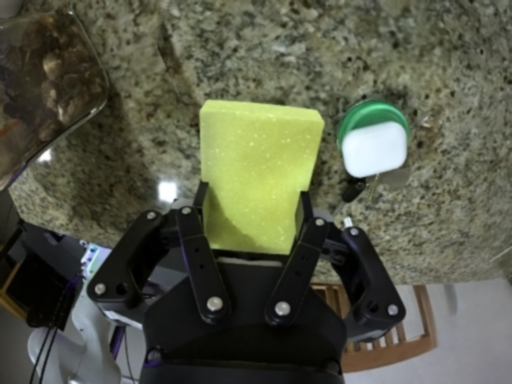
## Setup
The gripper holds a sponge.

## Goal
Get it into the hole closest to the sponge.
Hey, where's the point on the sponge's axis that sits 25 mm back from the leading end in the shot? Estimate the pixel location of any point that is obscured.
(250, 222)
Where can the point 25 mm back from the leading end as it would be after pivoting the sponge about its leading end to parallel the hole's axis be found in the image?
(256, 222)
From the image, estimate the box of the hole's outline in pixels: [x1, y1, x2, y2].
[185, 243, 263, 279]
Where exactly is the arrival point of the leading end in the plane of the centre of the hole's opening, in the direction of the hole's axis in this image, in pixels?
(239, 267)
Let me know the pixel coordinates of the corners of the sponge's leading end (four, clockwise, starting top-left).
(210, 230), (288, 237), (289, 255), (206, 248)
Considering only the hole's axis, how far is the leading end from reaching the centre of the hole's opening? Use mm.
36.9 mm
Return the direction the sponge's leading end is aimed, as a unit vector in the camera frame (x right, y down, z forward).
[-0.09, 0.78, 0.62]
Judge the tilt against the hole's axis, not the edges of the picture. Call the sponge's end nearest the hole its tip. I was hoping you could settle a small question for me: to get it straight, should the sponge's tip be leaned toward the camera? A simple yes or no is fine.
Yes
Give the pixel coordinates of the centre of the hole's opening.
(226, 261)
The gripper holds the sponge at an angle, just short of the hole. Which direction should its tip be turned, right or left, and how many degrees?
Left, 9 degrees
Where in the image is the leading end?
(248, 243)
